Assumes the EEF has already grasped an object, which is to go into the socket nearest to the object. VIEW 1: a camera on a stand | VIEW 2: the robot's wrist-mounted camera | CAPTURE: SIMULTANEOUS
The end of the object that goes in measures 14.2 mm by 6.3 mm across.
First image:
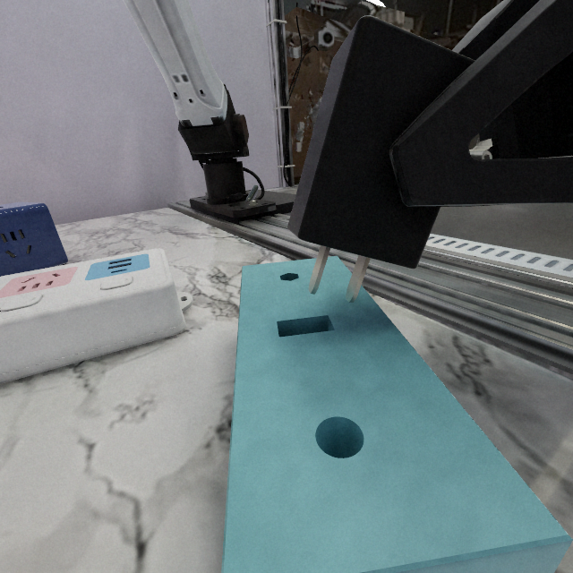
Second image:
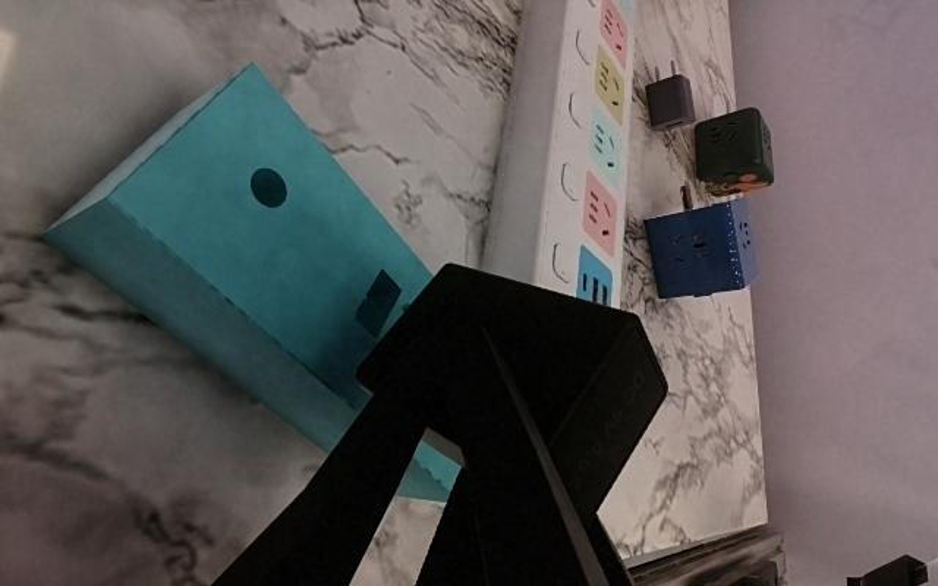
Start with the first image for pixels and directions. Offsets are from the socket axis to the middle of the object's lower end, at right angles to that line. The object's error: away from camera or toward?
Away from the camera.
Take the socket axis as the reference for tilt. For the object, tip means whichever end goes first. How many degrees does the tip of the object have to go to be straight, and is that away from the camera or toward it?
11°, away from the camera
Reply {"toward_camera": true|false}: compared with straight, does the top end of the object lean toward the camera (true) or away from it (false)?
{"toward_camera": false}
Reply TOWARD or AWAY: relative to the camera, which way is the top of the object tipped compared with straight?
AWAY
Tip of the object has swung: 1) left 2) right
1
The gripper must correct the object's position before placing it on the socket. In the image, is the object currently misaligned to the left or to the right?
To the right
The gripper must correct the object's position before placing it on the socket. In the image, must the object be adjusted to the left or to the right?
To the left
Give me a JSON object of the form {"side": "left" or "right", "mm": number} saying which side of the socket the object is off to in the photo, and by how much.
{"side": "right", "mm": 8}
